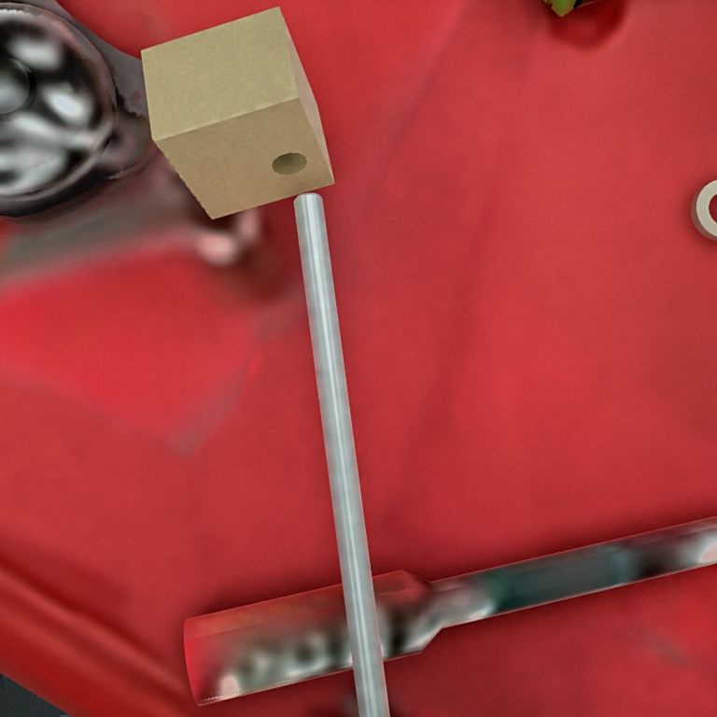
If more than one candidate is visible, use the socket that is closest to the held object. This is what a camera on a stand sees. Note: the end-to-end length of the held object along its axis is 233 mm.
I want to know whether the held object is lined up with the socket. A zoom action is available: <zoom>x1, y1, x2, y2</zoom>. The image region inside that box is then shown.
<zoom>180, 130, 360, 310</zoom>
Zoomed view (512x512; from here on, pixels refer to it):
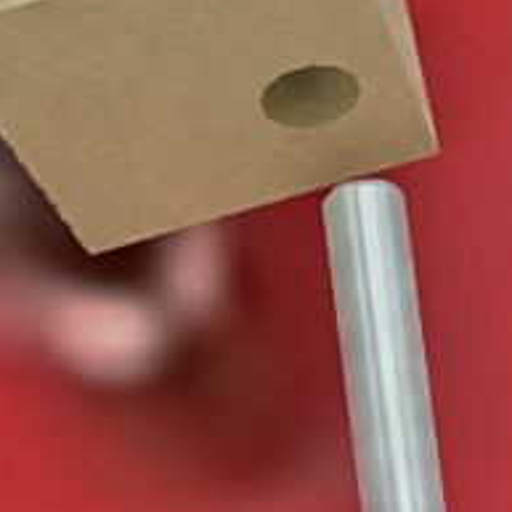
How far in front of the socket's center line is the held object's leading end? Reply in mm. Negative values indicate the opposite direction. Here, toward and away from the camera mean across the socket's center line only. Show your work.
Leading end at [361, 188], socket at [310, 97]
Gap along the axis ≈ 9.7 mm
Pushed straight in, it lands at [342, 96]
Its miss has a component of 5.6 px away from the viewer
Scale that way ≈ 6.98 px/mm
Offset = 5.6 / 6.98 = 0.8 mm
=> -0.8
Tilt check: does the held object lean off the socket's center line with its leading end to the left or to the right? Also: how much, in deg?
5° right
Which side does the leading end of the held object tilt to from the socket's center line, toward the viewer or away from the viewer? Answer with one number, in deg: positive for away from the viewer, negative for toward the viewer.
-17
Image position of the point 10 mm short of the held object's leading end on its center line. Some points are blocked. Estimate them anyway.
[376, 302]
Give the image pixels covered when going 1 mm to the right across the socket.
11.5
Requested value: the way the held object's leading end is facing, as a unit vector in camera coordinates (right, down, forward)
[-0.13, -0.99, 0.09]
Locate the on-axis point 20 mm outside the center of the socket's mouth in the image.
[350, 292]
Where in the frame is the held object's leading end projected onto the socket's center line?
[329, 190]
